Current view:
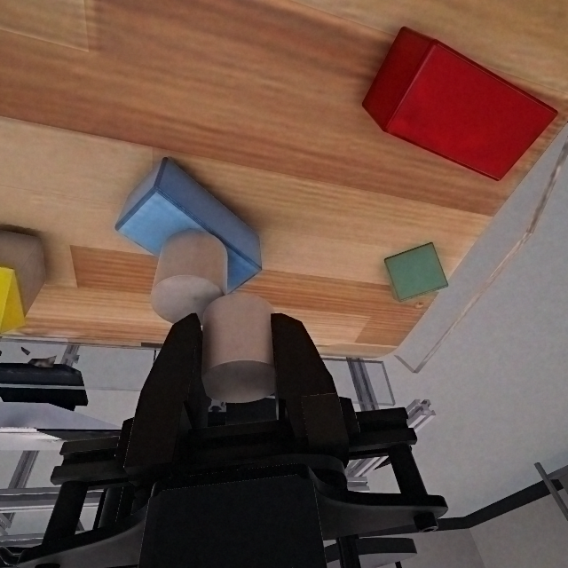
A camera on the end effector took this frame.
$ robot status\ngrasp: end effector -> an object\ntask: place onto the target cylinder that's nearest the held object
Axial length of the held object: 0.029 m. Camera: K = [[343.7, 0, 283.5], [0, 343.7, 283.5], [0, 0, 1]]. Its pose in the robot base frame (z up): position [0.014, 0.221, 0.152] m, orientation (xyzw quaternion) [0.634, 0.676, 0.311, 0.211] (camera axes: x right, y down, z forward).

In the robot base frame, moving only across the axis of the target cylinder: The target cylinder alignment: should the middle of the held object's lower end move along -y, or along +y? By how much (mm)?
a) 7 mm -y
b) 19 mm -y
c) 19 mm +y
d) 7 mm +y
b

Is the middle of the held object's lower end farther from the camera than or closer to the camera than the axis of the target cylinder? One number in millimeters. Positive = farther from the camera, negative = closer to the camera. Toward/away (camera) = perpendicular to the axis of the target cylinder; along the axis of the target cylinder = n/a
4

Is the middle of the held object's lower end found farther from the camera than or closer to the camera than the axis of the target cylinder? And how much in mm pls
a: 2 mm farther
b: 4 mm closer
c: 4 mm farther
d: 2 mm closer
c

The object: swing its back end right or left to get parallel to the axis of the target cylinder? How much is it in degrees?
0.3° left

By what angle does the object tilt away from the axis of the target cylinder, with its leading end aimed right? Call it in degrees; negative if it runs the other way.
-0.3

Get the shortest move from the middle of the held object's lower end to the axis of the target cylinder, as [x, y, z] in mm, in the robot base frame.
[-5.5, -19.3, 0.0]

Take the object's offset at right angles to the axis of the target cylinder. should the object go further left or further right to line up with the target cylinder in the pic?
further left

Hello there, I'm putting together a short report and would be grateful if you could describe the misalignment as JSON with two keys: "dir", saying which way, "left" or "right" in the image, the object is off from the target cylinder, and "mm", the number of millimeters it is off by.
{"dir": "right", "mm": 20}

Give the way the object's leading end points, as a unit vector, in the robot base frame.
[-0.02, 0.00, -1.00]

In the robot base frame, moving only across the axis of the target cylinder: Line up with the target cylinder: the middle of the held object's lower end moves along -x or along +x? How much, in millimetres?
5 mm -x

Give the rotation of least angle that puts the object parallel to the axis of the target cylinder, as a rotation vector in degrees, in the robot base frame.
[0, -1, 0]
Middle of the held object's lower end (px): (239, 317)
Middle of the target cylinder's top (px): (189, 303)
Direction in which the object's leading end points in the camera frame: [-0.11, -0.70, 0.70]
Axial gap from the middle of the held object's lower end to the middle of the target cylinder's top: 2 mm
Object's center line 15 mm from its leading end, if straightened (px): (240, 347)
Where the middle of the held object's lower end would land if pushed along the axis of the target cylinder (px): (239, 312)
